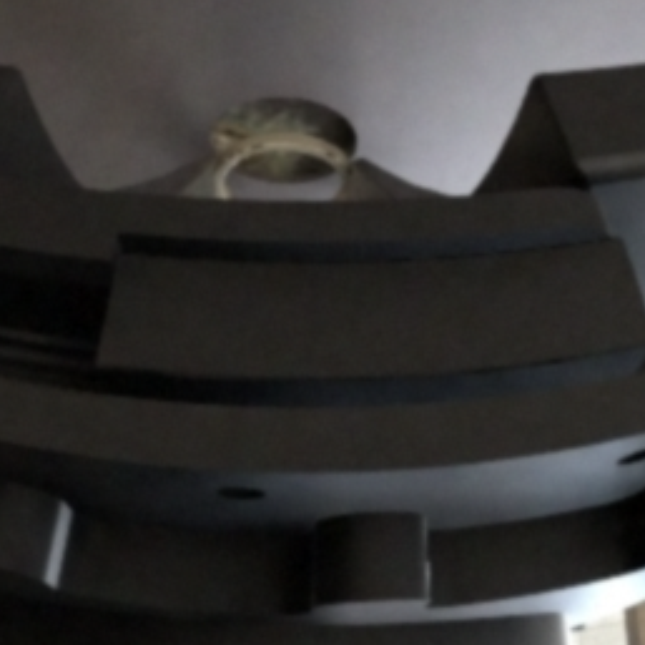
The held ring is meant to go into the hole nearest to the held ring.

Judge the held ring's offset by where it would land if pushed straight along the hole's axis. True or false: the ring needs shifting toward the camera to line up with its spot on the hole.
True
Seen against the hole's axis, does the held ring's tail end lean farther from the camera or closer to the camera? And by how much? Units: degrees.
5 degrees closer
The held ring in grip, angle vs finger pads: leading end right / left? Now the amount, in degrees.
Can't tell exactly from this view: somewhere between 6 degrees left and 31 degrees right. I'd look again from closer, or from another side.
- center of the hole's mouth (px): (283, 143)
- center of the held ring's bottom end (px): (283, 178)
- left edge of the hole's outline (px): (209, 139)
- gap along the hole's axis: 2.5 mm
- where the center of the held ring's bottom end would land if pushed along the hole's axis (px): (283, 169)
